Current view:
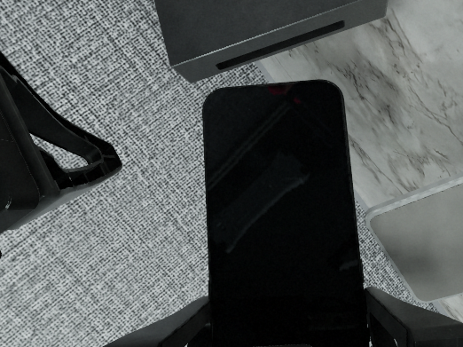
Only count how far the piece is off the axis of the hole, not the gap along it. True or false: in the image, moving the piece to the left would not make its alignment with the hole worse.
False
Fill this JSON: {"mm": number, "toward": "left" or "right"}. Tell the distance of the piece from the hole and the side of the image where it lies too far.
{"mm": 9.7, "toward": "left"}
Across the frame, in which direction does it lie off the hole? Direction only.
left
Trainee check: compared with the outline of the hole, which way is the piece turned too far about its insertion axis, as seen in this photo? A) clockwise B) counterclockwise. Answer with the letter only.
A
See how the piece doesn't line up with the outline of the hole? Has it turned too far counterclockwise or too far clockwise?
clockwise
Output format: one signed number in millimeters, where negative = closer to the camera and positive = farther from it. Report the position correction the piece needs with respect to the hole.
7.9
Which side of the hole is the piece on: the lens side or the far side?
the lens side
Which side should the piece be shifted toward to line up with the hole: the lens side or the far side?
the far side
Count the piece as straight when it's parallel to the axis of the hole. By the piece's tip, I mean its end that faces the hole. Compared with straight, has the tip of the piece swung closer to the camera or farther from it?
farther
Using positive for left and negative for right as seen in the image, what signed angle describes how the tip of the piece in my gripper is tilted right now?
-11°
